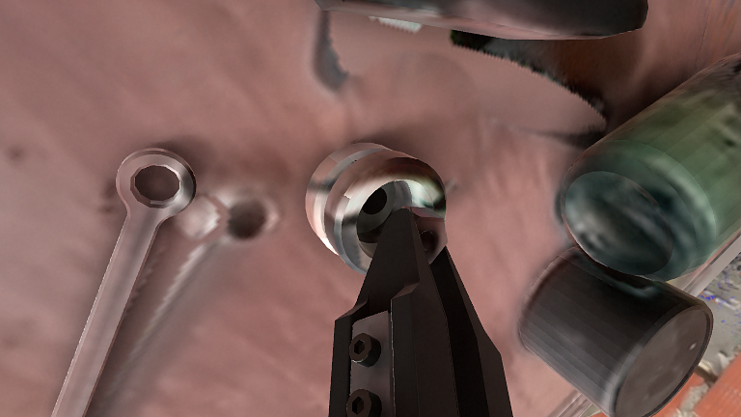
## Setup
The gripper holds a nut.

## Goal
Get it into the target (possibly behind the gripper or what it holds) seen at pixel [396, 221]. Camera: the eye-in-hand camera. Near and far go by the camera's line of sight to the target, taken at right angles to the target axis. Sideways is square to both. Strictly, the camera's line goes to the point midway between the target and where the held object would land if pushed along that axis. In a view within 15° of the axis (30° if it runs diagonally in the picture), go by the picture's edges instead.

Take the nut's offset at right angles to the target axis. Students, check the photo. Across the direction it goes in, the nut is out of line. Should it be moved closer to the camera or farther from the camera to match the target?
Closer

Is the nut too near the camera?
No
